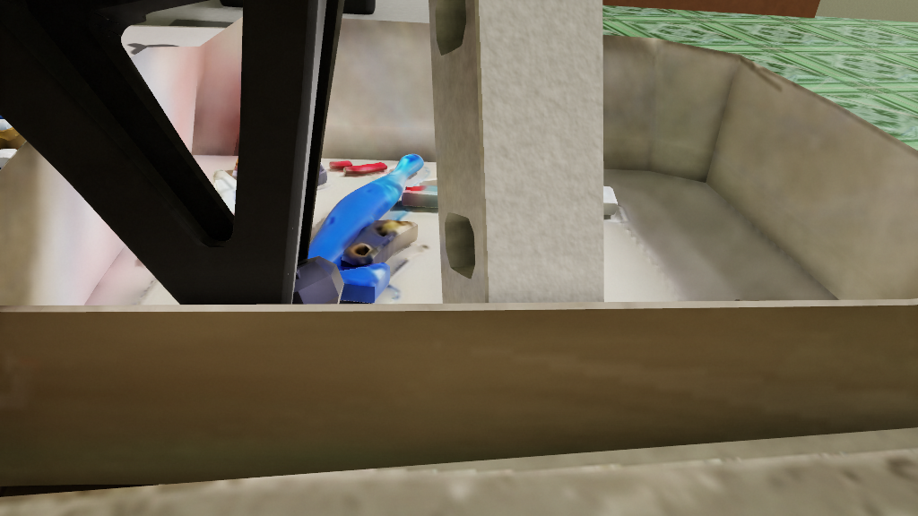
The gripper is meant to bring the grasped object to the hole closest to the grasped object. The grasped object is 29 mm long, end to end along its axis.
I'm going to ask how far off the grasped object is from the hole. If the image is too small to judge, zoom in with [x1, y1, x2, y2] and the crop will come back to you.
[220, 150, 550, 480]
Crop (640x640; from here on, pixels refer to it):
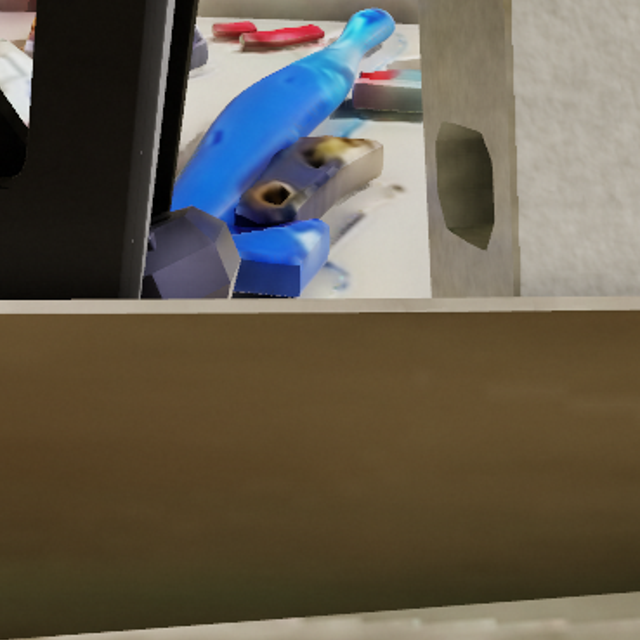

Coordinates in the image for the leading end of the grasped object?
(228, 251)

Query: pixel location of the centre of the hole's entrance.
(463, 183)

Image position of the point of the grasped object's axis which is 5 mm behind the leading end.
(179, 269)

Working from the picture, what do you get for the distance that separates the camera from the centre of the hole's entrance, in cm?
13.2 cm

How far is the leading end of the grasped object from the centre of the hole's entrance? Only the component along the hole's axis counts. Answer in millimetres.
24.5 mm

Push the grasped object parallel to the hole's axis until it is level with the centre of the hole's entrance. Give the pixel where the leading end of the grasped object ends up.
(473, 227)

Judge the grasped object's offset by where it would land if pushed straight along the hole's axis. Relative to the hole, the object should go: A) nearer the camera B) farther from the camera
B

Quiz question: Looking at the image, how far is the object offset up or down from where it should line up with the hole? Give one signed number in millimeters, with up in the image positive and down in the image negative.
-4.6 mm

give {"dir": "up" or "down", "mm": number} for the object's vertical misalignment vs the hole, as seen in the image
{"dir": "down", "mm": 4.6}

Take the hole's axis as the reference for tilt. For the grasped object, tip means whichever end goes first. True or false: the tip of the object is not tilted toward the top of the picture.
False

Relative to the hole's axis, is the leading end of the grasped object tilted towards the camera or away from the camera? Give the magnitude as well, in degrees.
towards, 16.0°

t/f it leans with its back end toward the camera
false
